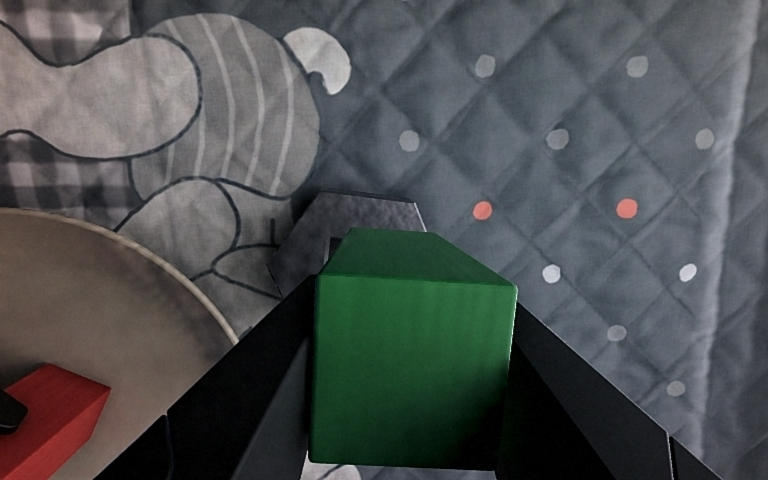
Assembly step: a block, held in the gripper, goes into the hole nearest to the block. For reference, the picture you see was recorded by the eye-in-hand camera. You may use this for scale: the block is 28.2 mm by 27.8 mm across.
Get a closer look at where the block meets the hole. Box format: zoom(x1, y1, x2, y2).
zoom(220, 100, 600, 480)
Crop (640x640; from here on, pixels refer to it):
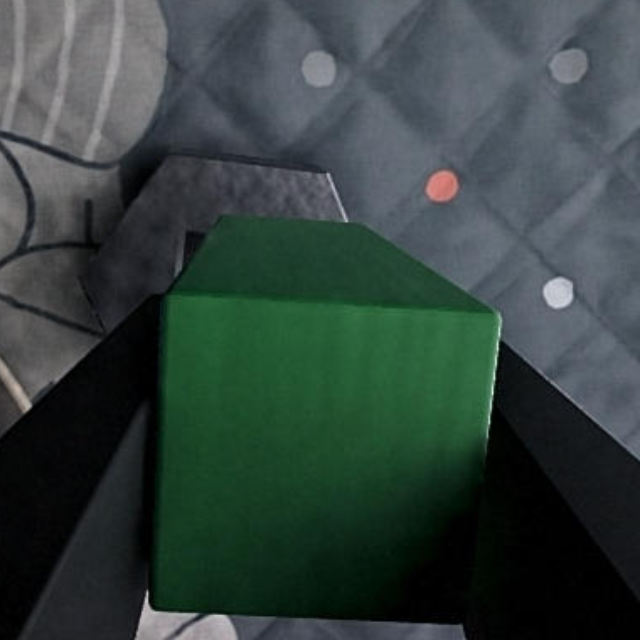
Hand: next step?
Swing the block's rear end 3° down in the image, pivoting on its leading end. Turn it 3° clockwise, as seen from its rear end. Shift the block 11.7 mm left and 9.9 mm down in the image. Then guide it straight in.
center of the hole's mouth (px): (232, 295)
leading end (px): (287, 290)
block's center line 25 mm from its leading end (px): (294, 326)
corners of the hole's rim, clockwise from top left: (179, 229), (299, 243), (283, 358), (167, 346)
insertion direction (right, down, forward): [-0.04, -0.18, 0.98]
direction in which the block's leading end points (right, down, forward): [-0.02, -0.13, 0.99]
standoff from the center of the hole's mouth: 31.7 mm
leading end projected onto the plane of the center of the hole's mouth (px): (280, 256)
